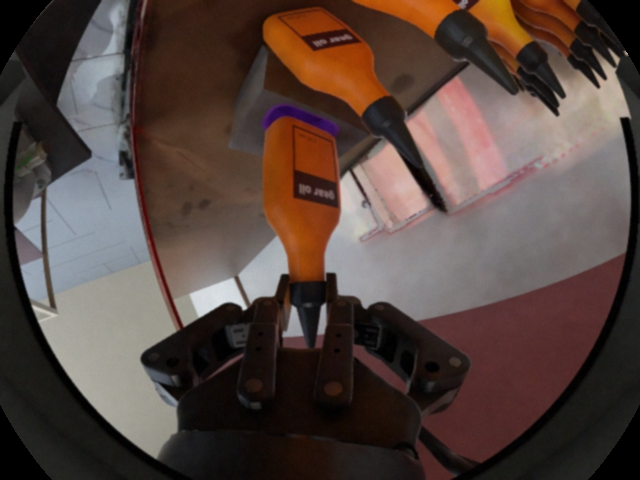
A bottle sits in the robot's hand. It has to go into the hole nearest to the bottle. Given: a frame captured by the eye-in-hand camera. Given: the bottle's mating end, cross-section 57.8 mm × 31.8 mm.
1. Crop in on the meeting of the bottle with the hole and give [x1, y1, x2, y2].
[150, 50, 470, 370]
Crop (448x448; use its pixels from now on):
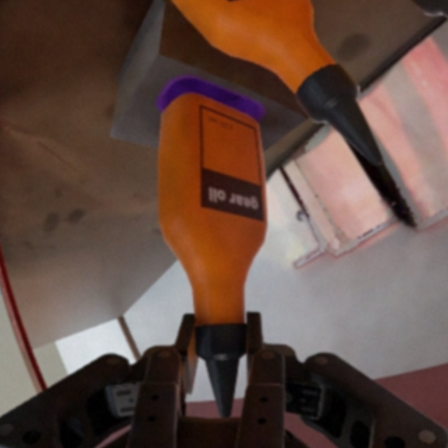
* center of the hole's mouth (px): (212, 107)
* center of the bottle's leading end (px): (211, 116)
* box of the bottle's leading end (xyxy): [165, 91, 255, 137]
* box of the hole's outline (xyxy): [160, 78, 260, 132]
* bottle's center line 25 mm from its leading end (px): (212, 152)
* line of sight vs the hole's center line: 48 degrees
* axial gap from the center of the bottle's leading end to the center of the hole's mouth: 6.8 mm
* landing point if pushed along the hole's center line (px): (211, 107)
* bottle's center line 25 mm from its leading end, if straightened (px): (212, 151)
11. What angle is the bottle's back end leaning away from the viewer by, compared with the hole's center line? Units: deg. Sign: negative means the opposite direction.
3
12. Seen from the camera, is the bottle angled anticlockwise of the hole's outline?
No
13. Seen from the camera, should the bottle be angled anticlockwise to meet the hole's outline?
Yes
